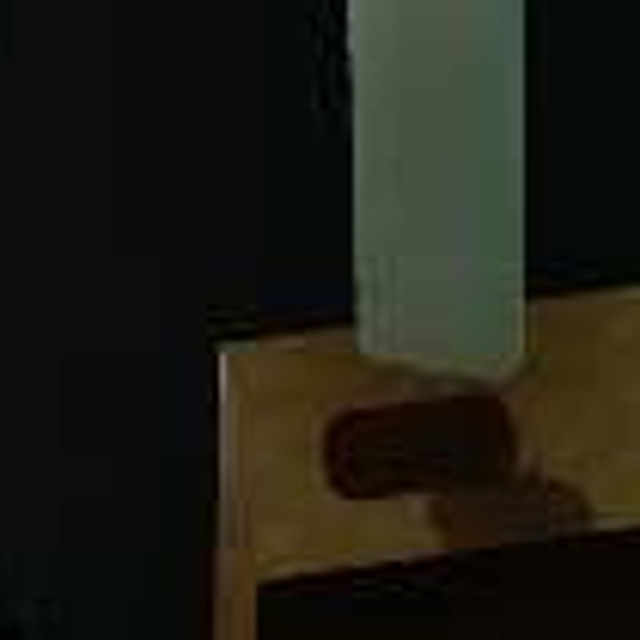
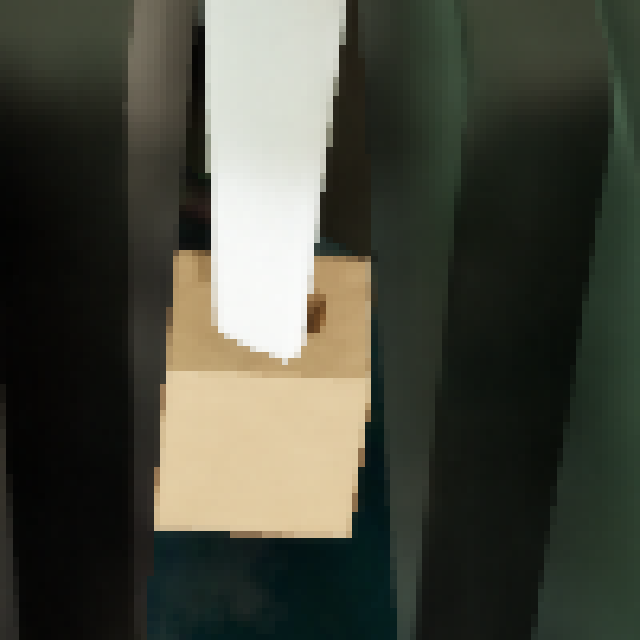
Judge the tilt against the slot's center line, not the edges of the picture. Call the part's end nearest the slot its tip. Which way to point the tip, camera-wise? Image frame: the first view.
Away from the camera.

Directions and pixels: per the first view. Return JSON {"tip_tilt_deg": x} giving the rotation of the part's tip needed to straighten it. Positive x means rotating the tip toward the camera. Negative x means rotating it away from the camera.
{"tip_tilt_deg": -15}

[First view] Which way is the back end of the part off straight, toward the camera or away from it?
Away from the camera, by 15°.

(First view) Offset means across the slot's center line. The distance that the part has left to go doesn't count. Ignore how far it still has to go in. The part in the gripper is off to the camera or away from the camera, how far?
Away from the camera, 4.3 mm.

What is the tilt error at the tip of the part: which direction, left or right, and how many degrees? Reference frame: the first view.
Right, 3°

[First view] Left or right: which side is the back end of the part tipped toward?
Left

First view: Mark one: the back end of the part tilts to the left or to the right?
left

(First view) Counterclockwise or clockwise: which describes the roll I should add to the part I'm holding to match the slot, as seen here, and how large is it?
Counterclockwise, 20°.

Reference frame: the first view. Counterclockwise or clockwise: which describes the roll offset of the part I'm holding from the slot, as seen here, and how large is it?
Clockwise, 20°.

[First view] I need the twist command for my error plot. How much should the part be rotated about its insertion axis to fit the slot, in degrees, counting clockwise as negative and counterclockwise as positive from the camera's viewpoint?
20°
